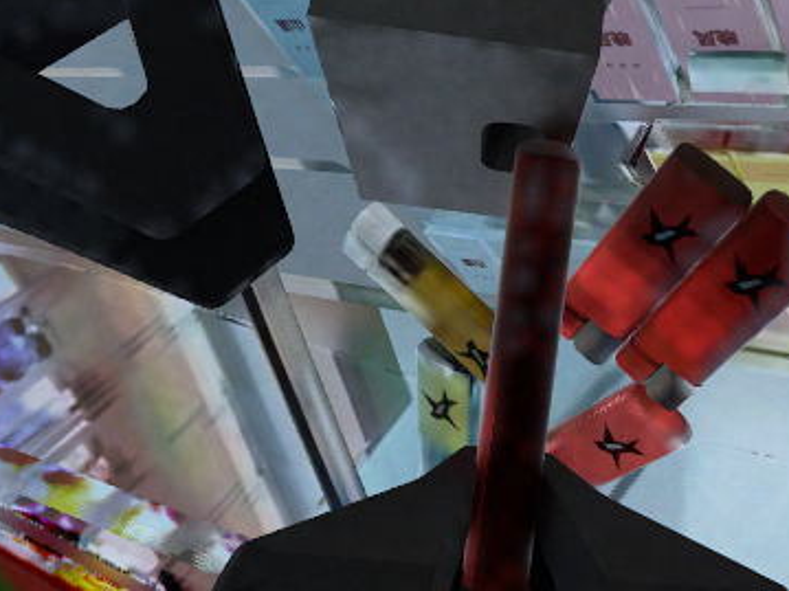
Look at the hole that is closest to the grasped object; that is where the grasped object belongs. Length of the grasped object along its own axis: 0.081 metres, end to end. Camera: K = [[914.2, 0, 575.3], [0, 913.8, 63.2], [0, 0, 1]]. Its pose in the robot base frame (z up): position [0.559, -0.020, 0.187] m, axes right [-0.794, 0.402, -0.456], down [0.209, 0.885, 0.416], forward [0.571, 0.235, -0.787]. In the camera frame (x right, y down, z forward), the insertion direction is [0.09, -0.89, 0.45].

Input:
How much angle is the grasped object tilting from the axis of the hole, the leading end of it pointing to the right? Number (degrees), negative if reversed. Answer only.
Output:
0

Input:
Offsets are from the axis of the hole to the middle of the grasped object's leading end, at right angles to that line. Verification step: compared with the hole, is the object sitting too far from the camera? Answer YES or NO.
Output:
NO

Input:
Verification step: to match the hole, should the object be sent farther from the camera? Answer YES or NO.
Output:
YES

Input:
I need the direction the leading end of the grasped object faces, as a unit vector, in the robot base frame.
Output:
[-0.31, -0.83, -0.47]

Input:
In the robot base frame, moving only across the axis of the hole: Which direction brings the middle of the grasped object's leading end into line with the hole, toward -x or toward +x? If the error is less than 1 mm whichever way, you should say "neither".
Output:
+x

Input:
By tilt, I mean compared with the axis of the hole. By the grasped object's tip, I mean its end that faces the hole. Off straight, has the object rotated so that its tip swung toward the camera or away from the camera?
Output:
Toward the camera

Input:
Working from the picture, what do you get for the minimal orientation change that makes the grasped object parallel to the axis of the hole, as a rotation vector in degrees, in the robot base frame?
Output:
[20, -14, 12]

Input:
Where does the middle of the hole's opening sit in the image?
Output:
(511, 149)

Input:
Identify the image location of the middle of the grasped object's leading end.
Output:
(549, 146)

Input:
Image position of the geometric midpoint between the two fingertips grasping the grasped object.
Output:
(503, 486)

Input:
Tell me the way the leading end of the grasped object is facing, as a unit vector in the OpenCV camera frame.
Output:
[0.13, -0.99, -0.01]

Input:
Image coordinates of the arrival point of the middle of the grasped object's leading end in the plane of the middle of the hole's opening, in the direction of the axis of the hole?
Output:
(552, 117)
